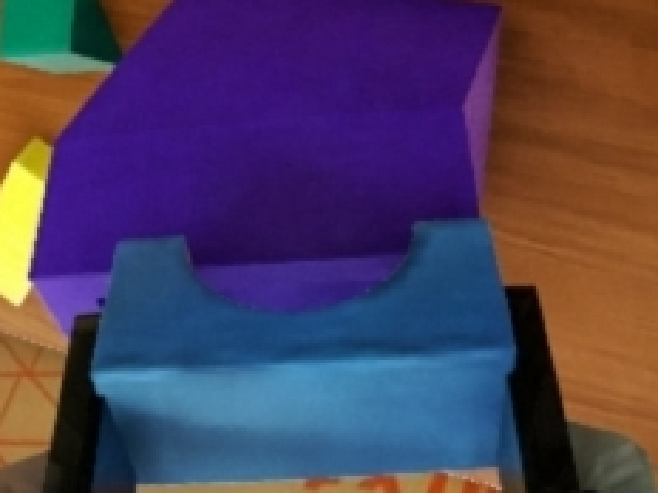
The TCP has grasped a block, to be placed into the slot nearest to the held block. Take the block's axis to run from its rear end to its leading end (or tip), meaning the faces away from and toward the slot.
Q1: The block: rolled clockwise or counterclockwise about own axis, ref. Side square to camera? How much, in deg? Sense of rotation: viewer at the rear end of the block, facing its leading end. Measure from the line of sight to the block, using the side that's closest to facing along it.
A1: 5° counterclockwise
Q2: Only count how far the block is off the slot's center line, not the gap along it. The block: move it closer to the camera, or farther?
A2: Farther
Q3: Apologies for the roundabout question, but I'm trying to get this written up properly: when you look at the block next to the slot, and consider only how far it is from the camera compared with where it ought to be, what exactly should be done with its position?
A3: Move it farther from the camera
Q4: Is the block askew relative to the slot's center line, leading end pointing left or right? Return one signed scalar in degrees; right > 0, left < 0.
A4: 1
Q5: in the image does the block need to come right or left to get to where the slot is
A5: left
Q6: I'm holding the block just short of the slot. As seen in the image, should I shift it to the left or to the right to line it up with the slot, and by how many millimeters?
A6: To the left, 8.4 mm
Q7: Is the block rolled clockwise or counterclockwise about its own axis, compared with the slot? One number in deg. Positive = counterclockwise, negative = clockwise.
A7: -1
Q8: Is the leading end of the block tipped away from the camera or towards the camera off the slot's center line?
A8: Away
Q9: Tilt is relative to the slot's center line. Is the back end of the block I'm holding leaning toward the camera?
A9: Yes.
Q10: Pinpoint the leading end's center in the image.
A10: [308, 290]
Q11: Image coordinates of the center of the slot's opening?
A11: [262, 327]
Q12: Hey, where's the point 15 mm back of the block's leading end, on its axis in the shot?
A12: [308, 356]
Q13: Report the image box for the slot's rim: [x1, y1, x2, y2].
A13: [95, 276, 415, 371]
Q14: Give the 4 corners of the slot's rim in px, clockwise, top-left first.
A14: [95, 298], [415, 276], [414, 354], [135, 371]
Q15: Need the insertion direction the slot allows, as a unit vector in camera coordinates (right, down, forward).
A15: [-0.03, -0.86, 0.51]
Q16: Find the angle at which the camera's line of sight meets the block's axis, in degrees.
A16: 44
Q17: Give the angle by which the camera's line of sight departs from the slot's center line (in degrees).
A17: 60
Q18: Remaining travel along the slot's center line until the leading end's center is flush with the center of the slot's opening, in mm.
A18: 9.6 mm
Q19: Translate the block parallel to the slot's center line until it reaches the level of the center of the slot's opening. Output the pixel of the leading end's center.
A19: [307, 244]
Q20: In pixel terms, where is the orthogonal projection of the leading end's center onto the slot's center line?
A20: [262, 369]
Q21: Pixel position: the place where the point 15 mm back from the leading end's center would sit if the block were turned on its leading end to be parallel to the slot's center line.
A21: [309, 368]
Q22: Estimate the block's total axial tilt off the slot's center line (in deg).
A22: 13
